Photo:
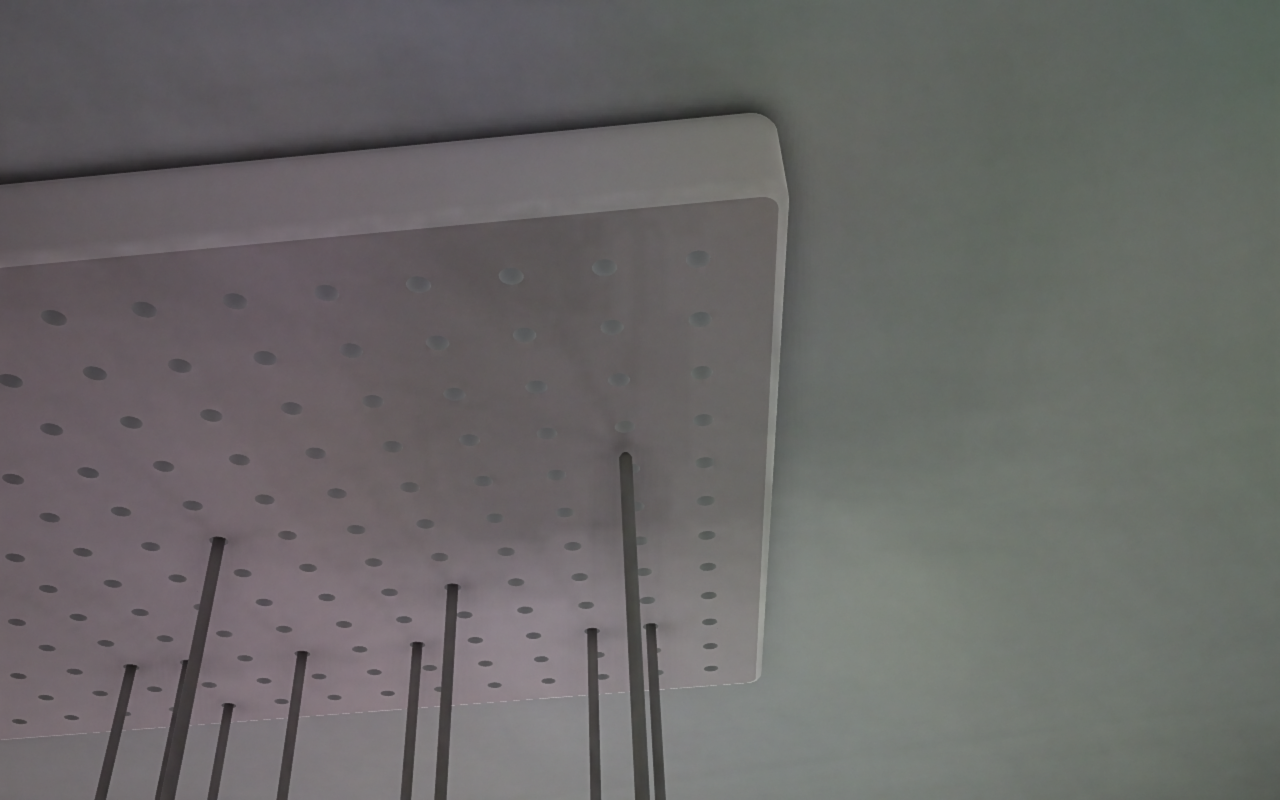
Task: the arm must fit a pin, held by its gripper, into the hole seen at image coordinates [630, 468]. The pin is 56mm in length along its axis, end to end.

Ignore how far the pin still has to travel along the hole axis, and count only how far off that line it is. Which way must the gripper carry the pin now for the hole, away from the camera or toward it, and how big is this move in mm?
Away from the camera, 5.0 mm.
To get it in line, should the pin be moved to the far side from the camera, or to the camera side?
To the far side from the camera, 5.0 mm.
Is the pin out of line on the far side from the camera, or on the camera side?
On the camera side, 5.0 mm.
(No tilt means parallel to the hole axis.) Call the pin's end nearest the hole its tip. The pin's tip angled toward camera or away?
toward
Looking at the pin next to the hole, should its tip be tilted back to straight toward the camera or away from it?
Its tip should be tilted back away from the camera.
